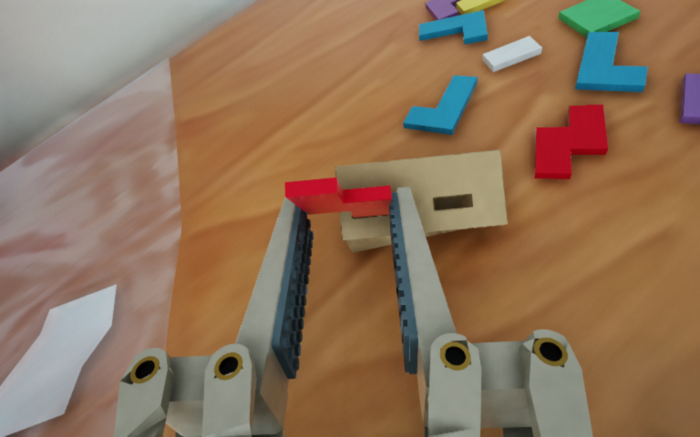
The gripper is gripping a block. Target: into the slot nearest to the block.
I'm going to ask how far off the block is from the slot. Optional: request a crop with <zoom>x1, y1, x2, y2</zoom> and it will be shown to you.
<zoom>320, 160, 420, 260</zoom>
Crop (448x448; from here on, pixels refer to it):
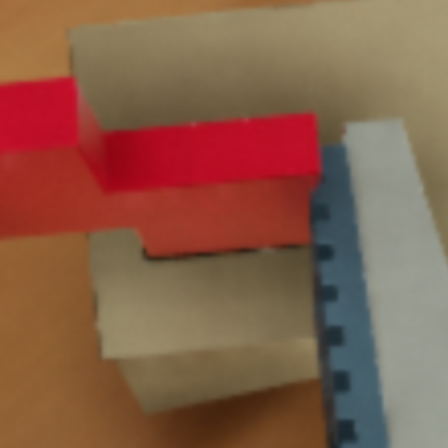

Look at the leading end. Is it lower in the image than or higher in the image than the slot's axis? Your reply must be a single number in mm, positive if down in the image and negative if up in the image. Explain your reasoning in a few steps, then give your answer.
Leading end at (230, 225), slot at (228, 224)
Gap along the axis ≈ 2.3 mm
Pushed straight in, it lands at (229, 225)
Its miss has a component of 1.2 px down in the image
Scale that way ≈ 11.14 px/mm
Offset = 1.2 / 11.14 = 0.1 mm
Final answer: +0.1

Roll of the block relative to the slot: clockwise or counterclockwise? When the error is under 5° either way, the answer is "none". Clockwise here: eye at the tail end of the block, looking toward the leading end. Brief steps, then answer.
Across its leading end, its midline runs from (147, 232) to (313, 218)
Matched to the slot, that would run from (147, 234) to (313, 216)
So it's rolled about 1° clockwise
Final answer: none

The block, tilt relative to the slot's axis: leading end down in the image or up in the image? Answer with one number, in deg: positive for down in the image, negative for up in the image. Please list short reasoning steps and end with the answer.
Leading end at (230, 225)
30 mm back along its center line: (212, 151)
If it were straight, that would be at (252, 218)
The difference has a component of 67.9 px up in the image
At about 14.27 px/mm, that's 67.9 / 14.27 = 4.8 mm
Its tail end leans asin(4.8 / 30) = 9° that way, so its leading end points down in the image
Final answer: +9

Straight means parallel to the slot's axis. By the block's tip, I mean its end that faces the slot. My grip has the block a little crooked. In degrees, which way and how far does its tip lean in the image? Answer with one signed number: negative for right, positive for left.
-5°
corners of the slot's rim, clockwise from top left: (137, 203), (312, 185), (318, 245), (144, 263)
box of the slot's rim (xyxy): [137, 185, 318, 263]
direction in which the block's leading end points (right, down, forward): [0.10, 0.15, 0.98]
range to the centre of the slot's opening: 14.6 cm
